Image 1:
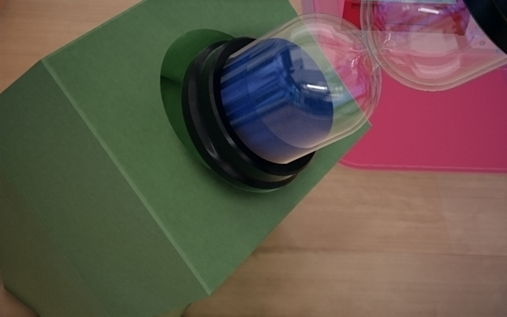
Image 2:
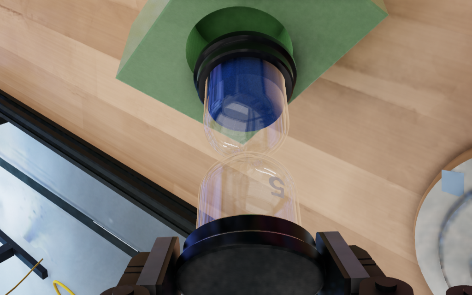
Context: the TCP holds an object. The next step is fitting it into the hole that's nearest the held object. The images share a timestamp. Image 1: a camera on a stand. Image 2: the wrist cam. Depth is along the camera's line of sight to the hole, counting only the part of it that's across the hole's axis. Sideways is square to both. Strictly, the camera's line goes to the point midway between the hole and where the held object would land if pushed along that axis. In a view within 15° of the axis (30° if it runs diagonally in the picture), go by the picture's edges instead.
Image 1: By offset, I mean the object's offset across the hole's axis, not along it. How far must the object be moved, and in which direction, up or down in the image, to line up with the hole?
6.4 mm up
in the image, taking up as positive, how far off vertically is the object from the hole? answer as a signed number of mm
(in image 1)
-6.4 mm
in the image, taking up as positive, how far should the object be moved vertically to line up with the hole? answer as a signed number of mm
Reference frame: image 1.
+6.4 mm
